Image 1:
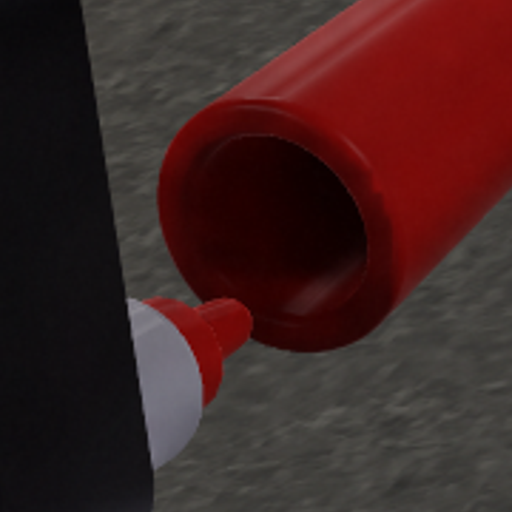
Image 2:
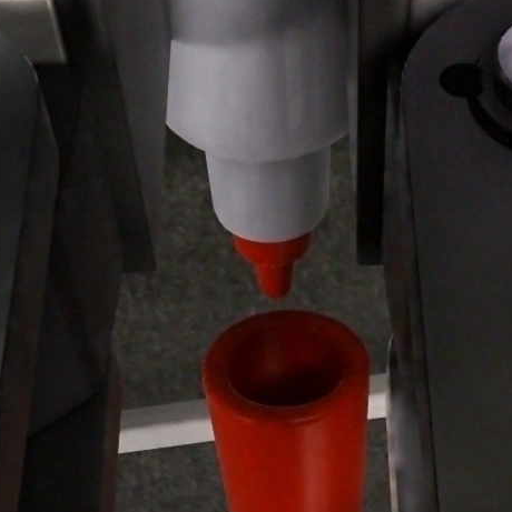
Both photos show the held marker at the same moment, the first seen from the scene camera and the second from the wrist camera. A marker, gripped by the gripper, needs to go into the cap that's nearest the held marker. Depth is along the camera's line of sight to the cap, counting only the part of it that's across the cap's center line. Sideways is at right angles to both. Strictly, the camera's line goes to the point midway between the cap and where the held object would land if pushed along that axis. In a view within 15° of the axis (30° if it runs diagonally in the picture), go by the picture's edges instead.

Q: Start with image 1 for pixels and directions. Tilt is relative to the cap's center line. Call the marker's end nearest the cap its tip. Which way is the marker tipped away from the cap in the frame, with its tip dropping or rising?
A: dropping
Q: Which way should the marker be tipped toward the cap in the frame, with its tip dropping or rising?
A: rising
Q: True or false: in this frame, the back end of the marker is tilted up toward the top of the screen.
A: True
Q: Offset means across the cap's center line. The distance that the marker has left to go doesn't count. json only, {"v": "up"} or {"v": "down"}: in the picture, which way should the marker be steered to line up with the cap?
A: {"v": "up"}
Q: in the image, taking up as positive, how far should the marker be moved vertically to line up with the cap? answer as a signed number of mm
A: +2.5 mm
